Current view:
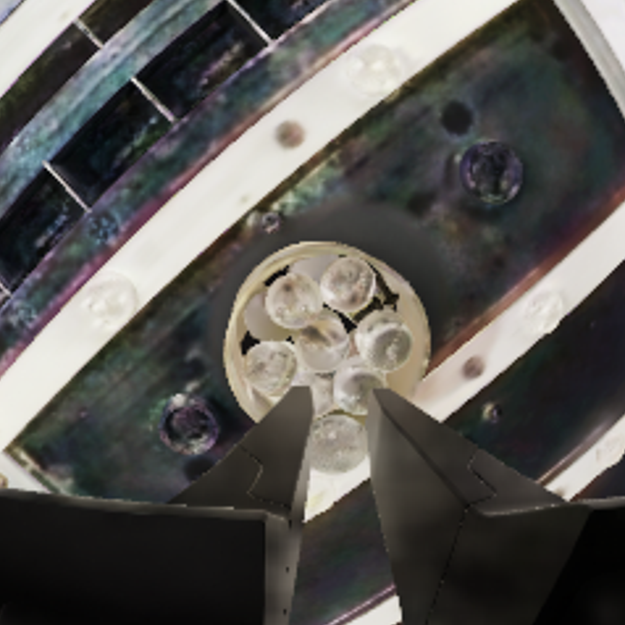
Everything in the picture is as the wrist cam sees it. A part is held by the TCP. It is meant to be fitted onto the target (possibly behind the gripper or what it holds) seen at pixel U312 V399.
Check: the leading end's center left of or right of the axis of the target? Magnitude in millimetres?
Right, 2.3 mm

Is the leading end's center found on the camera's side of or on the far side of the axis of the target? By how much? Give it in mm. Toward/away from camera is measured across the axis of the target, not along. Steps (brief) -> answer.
Leading end at (335, 443), target at (312, 399)
Gap along the axis ≈ 31.3 mm
Pushed straight on, it lands at (317, 387)
Its miss has a component of 10.3 px towards the camera
Scale that way ≈ 3.13 px/mm
Offset = 10.3 / 3.13 = 3.3 mm
Answer: Camera's side, 3.3 mm

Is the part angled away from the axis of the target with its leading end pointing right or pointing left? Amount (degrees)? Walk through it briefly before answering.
Leading end at (335, 443)
10 mm back along its center line: (339, 469)
If it were straight, that would be at (342, 467)
The difference has a component of 4.0 px left
At about 4.69 px/mm, that's 4.0 / 4.69 = 0.9 mm
Its rear end leans asin(0.9 / 10) = 5° that way, so its leading end points right
Answer: Right, 5°

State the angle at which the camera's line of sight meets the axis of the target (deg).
27°

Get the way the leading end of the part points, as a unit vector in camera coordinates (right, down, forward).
[0.02, -0.41, 0.91]

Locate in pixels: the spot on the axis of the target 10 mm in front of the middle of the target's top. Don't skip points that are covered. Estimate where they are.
(317, 415)

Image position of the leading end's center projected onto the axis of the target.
(329, 457)
